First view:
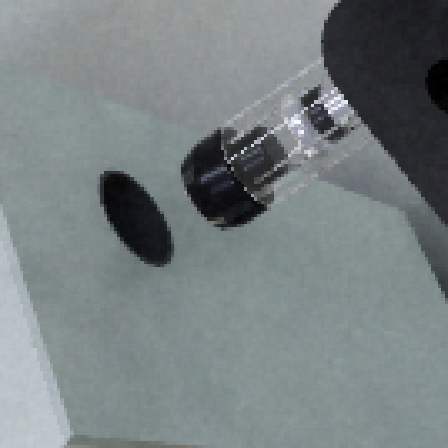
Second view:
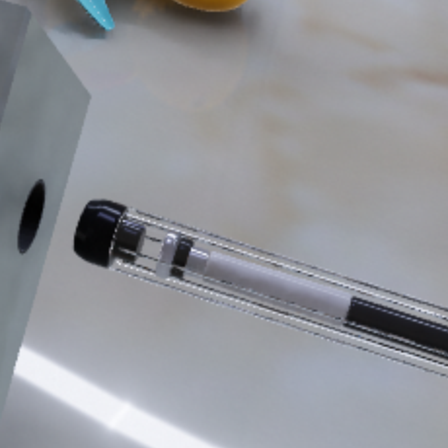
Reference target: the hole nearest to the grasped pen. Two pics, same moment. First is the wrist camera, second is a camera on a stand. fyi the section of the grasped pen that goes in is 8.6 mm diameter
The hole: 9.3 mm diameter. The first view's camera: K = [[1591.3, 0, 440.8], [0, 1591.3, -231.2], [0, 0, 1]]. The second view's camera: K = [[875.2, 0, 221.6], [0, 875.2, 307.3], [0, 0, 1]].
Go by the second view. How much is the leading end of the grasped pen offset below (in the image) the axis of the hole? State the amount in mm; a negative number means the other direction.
-1
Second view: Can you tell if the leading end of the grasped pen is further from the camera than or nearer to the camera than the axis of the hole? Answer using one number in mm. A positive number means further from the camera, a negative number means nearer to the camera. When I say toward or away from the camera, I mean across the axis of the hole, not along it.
-2
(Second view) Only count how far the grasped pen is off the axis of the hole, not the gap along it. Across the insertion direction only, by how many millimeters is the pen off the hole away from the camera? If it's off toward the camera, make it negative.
-2 mm
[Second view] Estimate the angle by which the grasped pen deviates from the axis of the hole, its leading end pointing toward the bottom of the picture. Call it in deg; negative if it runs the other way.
-2
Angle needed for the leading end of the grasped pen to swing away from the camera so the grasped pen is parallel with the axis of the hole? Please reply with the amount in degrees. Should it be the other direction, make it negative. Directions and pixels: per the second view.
-1
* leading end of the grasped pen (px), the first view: [203, 195]
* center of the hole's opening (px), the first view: [136, 217]
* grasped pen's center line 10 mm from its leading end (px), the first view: [292, 135]
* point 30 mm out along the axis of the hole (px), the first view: [391, 33]
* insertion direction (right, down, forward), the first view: [-0.79, 0.59, 0.14]
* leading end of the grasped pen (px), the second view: [82, 226]
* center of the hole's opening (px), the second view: [31, 216]
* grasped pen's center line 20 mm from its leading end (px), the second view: [228, 273]
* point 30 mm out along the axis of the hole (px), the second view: [248, 277]
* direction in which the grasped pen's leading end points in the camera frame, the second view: [-0.95, -0.31, 0.04]
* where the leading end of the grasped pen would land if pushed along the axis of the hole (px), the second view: [28, 211]
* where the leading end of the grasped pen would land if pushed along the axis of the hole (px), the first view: [141, 239]
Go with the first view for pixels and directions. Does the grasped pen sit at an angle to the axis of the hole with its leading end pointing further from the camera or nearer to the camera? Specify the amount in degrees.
2° nearer
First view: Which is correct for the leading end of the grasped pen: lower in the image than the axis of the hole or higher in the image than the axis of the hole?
lower
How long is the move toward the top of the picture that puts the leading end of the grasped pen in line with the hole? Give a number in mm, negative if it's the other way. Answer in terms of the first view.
2
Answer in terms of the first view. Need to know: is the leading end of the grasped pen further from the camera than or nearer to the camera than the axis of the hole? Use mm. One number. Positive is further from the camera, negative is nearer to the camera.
-2
